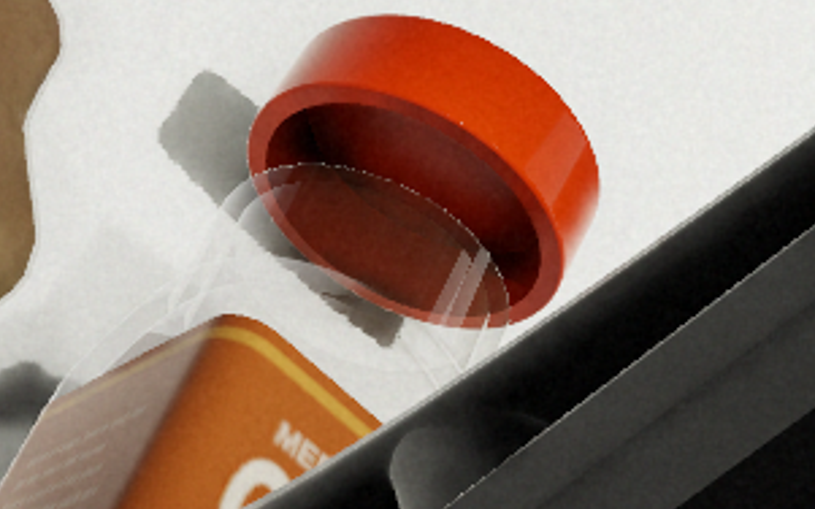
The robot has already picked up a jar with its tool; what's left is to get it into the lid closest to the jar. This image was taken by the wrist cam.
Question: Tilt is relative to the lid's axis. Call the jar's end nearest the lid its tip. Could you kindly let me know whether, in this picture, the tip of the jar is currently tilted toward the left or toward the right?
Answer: The tip is tilted toward the left.

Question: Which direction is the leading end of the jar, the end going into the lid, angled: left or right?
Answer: left

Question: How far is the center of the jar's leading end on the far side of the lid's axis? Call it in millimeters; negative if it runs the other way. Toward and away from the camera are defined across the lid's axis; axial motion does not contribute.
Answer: -4.1

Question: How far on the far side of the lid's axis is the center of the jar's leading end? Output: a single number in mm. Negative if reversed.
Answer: -4.1

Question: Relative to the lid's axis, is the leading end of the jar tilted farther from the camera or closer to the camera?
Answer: farther

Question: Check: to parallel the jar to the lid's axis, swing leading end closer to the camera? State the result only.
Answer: yes
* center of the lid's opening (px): x=400, y=214
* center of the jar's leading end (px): x=359, y=279
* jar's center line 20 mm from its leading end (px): x=300, y=402
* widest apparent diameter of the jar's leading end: 312 px
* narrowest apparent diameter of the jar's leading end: 193 px
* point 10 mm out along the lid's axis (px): x=366, y=272
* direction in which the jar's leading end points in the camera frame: [0.38, -0.79, 0.49]
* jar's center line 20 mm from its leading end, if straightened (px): x=284, y=405
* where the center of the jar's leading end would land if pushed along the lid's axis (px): x=408, y=197
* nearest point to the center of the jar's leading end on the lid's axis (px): x=352, y=295
